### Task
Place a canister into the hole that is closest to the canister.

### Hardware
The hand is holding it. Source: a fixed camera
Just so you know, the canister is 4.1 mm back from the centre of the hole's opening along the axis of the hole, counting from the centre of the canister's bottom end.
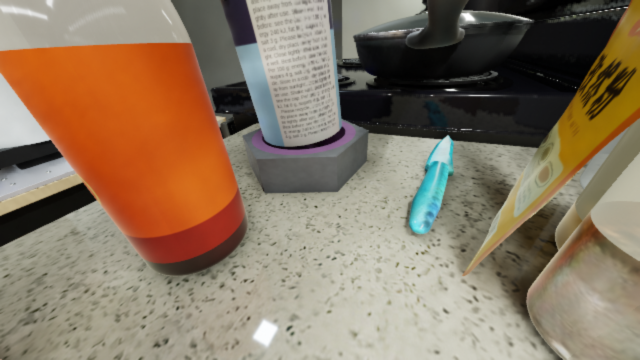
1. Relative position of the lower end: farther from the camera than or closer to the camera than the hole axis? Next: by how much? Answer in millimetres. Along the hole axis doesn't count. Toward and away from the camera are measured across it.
Can't tell exactly from this view: somewhere between 7 mm closer and 6 mm farther. A closer look or another angle would help.
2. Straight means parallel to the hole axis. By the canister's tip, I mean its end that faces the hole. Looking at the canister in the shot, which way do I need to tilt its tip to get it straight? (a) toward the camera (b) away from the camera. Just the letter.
a
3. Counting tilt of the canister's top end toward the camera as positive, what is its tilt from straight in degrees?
3°
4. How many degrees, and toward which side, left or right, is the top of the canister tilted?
5 degrees, left
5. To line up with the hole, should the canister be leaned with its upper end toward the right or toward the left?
Its upper end should be leaned toward the right.
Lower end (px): [302, 128]
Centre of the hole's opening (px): [303, 132]
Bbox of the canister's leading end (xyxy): [263, 114, 341, 146]
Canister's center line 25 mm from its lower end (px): [298, 104]
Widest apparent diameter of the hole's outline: 84 px
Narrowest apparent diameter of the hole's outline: 29 px
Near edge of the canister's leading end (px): [304, 145]
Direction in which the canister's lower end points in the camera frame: [0.14, 0.81, 0.57]
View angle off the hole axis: 71°
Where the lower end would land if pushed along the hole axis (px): [303, 132]
